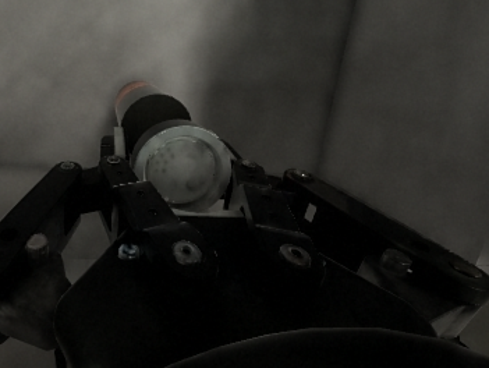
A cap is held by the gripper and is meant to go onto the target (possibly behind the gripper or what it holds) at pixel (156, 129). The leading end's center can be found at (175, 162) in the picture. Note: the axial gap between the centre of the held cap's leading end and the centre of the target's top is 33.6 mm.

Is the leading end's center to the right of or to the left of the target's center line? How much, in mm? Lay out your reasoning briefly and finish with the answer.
Leading end at (175, 162), target at (156, 129)
Gap along the axis ≈ 33.6 mm
Pushed straight on, it lands at (161, 140)
Its miss has a component of 5.5 px right
Scale that way ≈ 1.77 px/mm
Offset = 5.5 / 1.77 = 3.1 mm
Answer: 3.1 mm right

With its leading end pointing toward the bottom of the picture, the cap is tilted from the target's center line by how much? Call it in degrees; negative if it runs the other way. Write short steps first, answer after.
Leading end at (175, 162)
10 mm back along its center line: (180, 171)
If it were straight, that would be at (180, 171)
The difference has a component of 0.0 px toward the top of the picture
At about 2.22 px/mm, that's 0.0 / 2.22 = 0.0 mm
Its tail end leans asin(0.0 / 10) = 0° that way
Answer: 0

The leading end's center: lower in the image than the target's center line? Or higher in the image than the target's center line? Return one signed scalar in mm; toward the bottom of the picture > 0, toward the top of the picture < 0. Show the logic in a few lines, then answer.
Leading end at (175, 162), target at (156, 129)
Gap along the axis ≈ 33.6 mm
Pushed straight on, it lands at (161, 140)
Its miss has a component of 10.7 px toward the bottom of the picture
Scale that way ≈ 1.71 px/mm
Offset = 10.7 / 1.71 = 6.3 mm
Answer: 6.3

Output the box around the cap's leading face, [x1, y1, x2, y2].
[131, 119, 219, 202]
